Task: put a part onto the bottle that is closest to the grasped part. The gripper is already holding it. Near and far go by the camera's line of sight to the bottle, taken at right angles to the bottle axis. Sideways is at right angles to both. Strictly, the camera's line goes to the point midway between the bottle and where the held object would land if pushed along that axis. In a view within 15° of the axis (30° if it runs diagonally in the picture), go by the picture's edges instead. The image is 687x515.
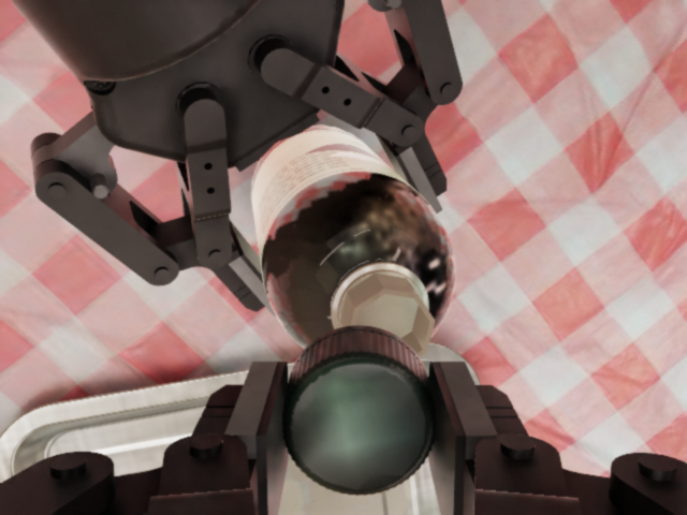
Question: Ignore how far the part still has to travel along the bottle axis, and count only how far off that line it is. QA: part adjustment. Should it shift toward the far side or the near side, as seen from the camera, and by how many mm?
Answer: Far side, 11.9 mm
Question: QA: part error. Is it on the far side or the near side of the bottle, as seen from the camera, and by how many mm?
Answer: Near side, 11.9 mm
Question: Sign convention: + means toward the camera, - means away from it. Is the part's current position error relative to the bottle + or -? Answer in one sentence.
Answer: The error is +.
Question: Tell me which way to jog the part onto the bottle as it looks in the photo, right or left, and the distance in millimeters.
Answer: Right, 13.0 millimeters
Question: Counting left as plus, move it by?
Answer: -13.0 mm
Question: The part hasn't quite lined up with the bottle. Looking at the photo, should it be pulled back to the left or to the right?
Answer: It should be pulled back to the right.
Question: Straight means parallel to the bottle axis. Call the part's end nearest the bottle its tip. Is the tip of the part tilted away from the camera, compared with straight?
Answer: Yes
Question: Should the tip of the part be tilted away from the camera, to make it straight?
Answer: No
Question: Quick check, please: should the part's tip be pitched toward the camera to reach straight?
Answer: Yes
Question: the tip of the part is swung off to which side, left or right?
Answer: right
